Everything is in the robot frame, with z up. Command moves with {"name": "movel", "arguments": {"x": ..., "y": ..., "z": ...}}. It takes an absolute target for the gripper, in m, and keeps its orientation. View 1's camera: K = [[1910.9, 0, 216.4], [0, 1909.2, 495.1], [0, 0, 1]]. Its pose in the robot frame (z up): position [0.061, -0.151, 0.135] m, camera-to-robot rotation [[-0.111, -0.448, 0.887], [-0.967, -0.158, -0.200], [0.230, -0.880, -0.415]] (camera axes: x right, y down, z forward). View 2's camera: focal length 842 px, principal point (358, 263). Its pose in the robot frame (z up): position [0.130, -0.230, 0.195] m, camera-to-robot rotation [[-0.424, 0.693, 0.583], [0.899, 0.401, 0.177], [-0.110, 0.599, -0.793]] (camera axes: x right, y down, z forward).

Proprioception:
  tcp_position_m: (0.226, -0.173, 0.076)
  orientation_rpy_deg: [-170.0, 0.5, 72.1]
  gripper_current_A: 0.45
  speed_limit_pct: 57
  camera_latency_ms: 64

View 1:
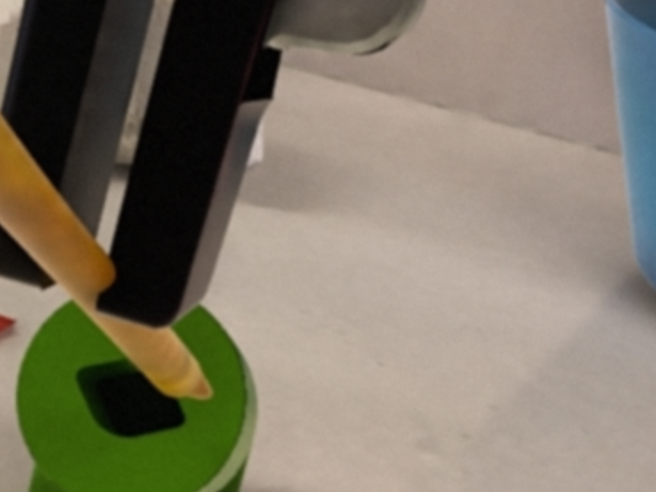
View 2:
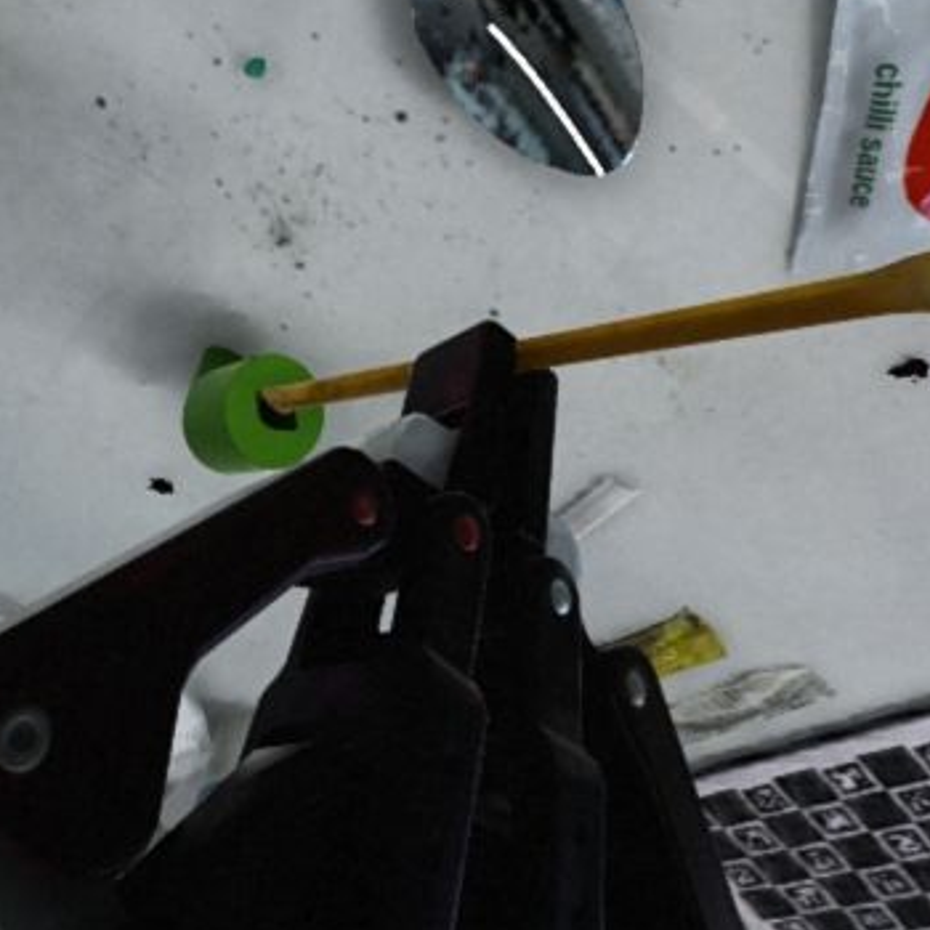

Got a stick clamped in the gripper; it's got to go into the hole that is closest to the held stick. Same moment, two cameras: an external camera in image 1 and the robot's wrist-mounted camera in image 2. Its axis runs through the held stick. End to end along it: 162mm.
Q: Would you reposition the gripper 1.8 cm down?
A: {"name": "movel", "arguments": {"x": 0.226, "y": -0.173, "z": 0.058}}
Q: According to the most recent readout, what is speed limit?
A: 57%
